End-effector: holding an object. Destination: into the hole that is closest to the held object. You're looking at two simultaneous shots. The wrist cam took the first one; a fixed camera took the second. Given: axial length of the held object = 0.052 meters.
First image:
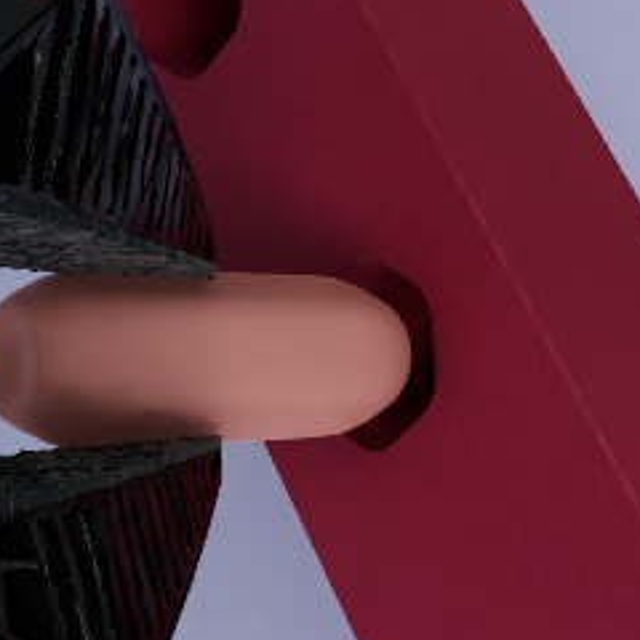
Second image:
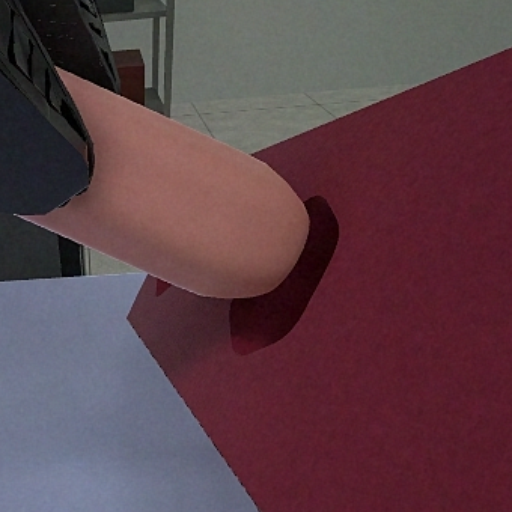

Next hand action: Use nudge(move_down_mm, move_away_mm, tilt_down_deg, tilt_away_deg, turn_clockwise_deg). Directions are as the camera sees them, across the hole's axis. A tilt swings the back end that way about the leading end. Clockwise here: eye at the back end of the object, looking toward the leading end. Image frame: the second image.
nudge(3.4, 1.9, -1, 0, 0)
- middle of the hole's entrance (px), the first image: (369, 354)
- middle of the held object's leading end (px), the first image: (378, 354)
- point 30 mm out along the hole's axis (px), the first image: (181, 354)
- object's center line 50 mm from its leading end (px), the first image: (27, 360)
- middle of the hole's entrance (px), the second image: (276, 276)
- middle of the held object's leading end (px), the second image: (281, 252)
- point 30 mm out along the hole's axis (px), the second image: (94, 190)
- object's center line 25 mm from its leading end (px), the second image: (123, 182)
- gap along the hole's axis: 1.8 mm
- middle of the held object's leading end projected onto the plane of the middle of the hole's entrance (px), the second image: (292, 258)
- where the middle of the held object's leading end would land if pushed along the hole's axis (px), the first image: (389, 354)
